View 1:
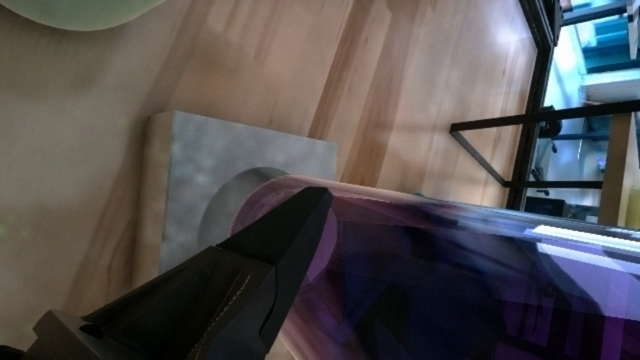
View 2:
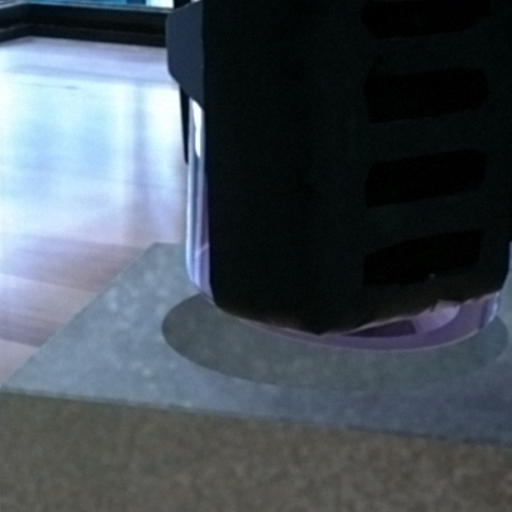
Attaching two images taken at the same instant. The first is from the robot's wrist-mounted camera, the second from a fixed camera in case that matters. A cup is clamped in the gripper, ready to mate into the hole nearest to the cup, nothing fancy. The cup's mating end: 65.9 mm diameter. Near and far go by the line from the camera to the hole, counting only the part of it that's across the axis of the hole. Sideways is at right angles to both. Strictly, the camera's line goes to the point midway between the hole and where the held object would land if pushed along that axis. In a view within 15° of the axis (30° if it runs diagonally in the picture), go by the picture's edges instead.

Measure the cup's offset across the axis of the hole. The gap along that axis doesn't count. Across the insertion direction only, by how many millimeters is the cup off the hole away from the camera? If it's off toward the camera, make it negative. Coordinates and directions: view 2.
+8.9 mm

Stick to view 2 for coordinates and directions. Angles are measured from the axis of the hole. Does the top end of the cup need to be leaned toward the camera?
No

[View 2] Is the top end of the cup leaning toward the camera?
Yes

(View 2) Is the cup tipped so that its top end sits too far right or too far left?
right

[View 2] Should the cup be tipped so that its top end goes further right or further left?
left

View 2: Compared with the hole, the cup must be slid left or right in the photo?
Left
